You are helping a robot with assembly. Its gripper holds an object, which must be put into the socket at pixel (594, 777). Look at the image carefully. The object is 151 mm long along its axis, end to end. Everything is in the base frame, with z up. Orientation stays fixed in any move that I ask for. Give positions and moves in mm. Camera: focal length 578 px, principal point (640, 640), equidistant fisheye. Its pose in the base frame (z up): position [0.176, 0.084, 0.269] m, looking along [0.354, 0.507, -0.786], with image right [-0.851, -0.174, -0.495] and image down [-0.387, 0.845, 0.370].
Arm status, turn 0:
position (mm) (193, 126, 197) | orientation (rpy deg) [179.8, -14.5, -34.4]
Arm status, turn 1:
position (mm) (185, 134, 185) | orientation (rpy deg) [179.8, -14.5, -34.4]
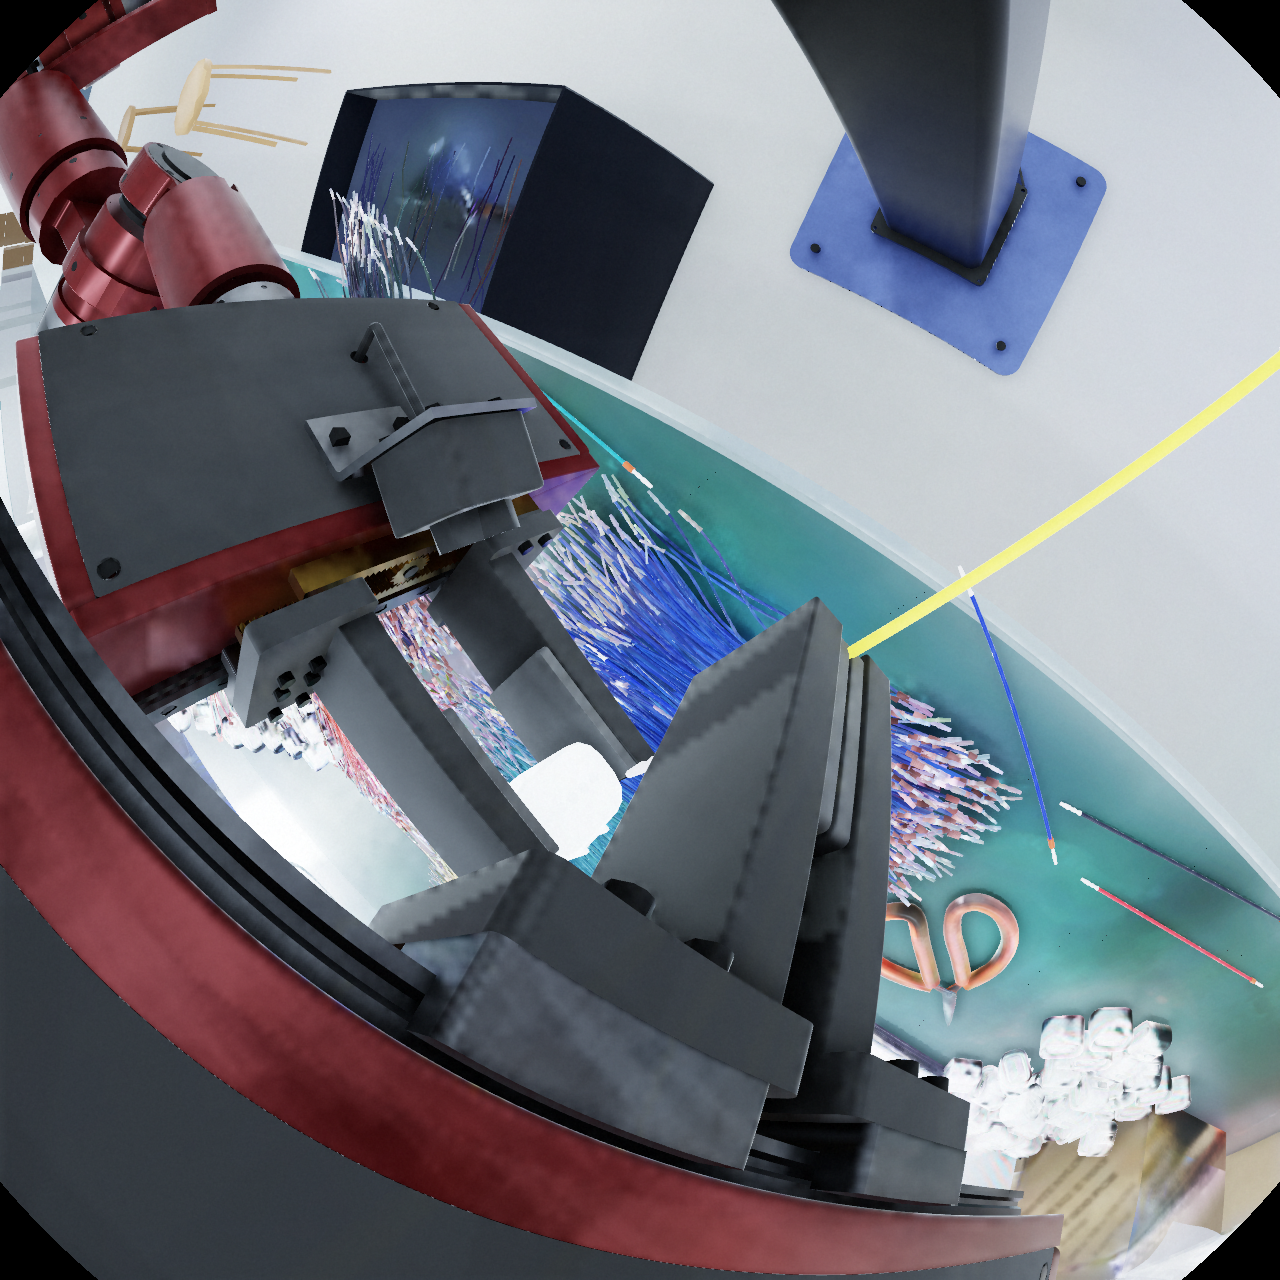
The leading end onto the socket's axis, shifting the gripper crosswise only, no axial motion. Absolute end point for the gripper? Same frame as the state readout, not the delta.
(187, 133, 182)

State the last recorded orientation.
[179.8, -14.5, -34.4]

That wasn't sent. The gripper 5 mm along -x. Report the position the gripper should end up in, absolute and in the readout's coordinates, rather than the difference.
(180, 134, 185)

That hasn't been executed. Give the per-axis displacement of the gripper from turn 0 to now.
(-8, 8, -12)
